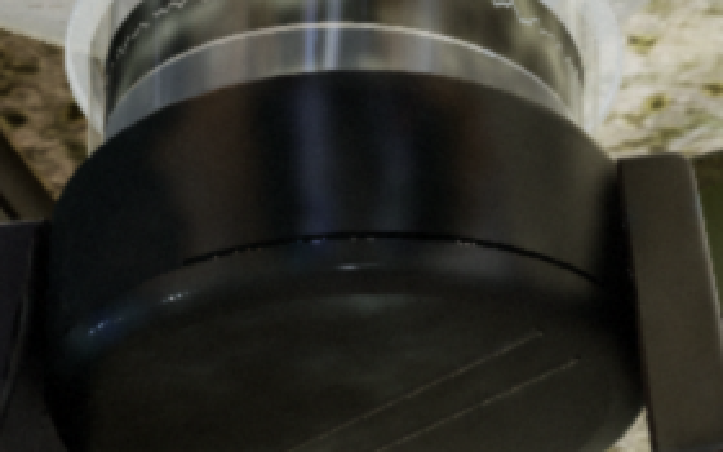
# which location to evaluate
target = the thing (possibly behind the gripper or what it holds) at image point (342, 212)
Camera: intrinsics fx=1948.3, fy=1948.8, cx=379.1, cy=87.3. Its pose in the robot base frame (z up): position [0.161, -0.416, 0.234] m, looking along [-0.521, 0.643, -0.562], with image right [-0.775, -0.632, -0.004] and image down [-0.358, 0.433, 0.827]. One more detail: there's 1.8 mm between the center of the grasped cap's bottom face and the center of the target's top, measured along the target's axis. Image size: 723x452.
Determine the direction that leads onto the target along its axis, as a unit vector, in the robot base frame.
[0.00, 0.00, -1.00]
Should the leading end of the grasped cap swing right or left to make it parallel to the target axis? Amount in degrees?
3° right
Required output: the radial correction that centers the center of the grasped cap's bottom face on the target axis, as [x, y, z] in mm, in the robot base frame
[0.1, -0.1, 0.0]
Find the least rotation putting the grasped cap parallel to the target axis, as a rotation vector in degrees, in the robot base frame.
[-2, 3, 0]
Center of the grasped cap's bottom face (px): [341, 229]
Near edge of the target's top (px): [344, 66]
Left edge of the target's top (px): [85, 208]
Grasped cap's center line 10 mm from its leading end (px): [346, 323]
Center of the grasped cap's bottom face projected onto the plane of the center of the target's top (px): [342, 213]
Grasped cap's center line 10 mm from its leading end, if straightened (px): [340, 323]
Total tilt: 3°
